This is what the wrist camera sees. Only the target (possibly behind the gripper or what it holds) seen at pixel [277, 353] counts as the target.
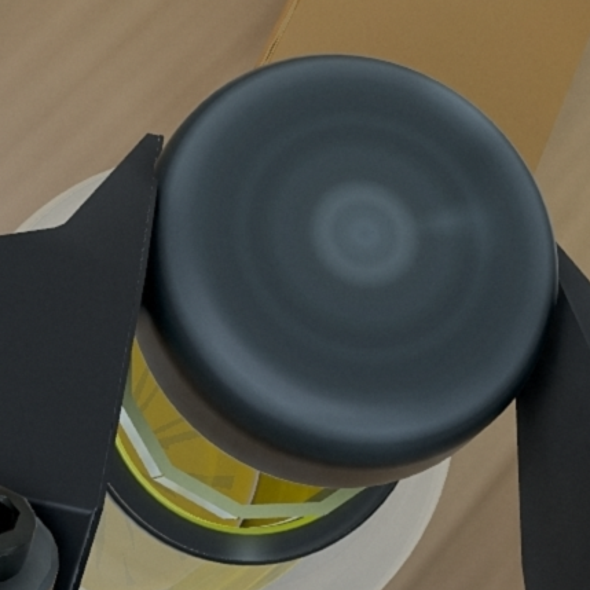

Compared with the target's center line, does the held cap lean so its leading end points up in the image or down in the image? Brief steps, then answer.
Leading end at [330, 280]
10 mm back along its center line: [355, 245]
If it were straight, that would be at [354, 263]
The difference has a component of 18.2 px up in the image
At about 10.65 px/mm, that's 18.2 / 10.65 = 1.7 mm
Its rear end leans asin(1.7 / 10) = 10° that way, so its leading end points down in the image
So: down
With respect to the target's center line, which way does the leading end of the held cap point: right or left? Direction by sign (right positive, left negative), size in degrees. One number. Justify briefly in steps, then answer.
Leading end at [330, 280]
10 mm back along its center line: [355, 245]
If it were straight, that would be at [354, 263]
The difference has a component of 1.4 px right
At about 10.43 px/mm, that's 1.4 / 10.43 = 0.1 mm
Its rear end leans asin(0.1 / 10) = 1° that way, so its leading end points left
So: -1
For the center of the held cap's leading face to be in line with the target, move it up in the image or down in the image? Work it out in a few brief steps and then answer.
Leading end at [330, 280], target at [277, 353]
Gap along the axis ≈ 17.2 mm
Pushed straight on, it lands at [295, 303]
Its miss has a component of 49.7 px up in the image
Scale that way ≈ 9.21 px/mm
Offset = 49.7 / 9.21 = 5.4 mm
So: down
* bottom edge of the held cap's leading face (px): [339, 490]
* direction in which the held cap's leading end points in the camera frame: [-0.23, 0.44, 0.87]
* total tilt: 10°
